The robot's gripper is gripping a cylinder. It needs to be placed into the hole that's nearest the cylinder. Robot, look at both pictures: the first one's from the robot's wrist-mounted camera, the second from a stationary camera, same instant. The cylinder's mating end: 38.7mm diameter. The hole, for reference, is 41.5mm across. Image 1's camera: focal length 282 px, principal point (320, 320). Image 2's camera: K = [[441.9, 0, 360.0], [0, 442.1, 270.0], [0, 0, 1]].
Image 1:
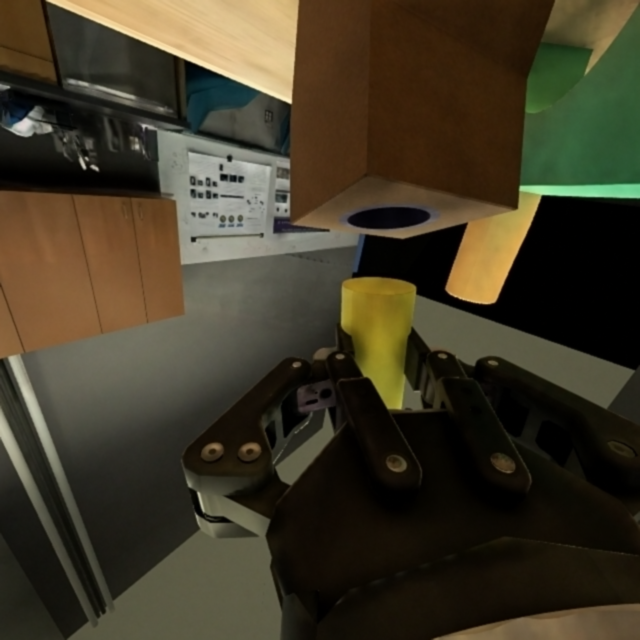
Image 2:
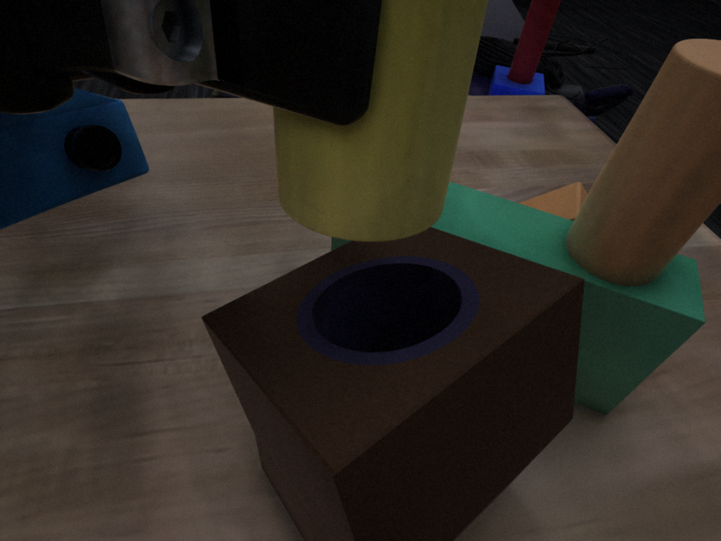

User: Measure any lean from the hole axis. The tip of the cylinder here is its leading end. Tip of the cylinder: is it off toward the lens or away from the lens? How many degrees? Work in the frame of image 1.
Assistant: Toward the lens, 15°
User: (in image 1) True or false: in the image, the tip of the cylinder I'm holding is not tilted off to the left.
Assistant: True
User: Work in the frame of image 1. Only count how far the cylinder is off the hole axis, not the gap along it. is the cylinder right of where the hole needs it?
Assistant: no
